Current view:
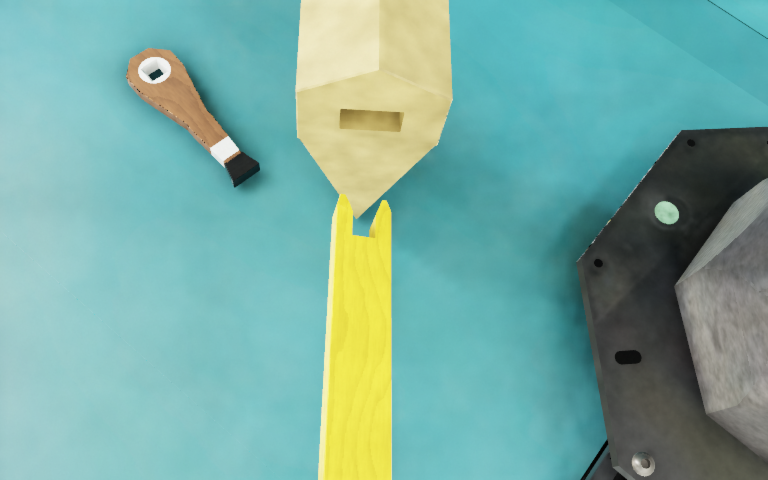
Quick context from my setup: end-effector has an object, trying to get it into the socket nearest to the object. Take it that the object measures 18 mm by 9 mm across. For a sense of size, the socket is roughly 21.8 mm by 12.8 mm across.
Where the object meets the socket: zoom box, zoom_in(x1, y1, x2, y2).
zoom_in(110, 10, 560, 460)
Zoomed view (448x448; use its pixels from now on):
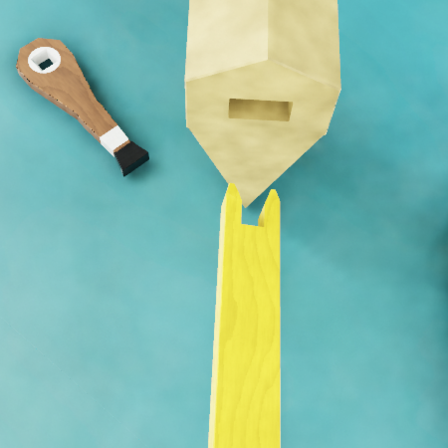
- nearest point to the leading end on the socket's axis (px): [259, 188]
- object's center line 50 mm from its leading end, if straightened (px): [248, 338]
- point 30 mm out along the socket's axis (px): [259, 187]
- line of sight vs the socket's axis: 57.9°
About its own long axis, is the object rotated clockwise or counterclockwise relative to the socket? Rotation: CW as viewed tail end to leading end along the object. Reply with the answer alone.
clockwise
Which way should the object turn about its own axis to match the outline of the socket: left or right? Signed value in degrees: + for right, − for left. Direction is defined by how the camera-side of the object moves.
-8.5
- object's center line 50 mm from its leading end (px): [247, 328]
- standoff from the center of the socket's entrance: 30.3 mm
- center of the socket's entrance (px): [260, 110]
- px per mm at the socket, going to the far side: 1.5
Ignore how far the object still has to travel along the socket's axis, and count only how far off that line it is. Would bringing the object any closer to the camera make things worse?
No
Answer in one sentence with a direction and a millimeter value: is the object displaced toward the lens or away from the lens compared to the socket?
It is displaced 2.2 mm away from the lens.
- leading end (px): [250, 191]
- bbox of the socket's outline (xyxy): [227, 98, 293, 121]
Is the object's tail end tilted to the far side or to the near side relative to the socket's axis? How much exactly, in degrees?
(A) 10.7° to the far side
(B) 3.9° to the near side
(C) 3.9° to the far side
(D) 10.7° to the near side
D
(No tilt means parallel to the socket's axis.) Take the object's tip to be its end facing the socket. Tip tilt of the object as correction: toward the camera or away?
As correction, the tip should be tilted 10.7° toward the camera.
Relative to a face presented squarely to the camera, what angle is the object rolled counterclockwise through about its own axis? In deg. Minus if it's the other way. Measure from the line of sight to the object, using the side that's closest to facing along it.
-11.7
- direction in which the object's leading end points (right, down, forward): [0.00, -0.84, 0.55]
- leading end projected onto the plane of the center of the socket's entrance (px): [252, 113]
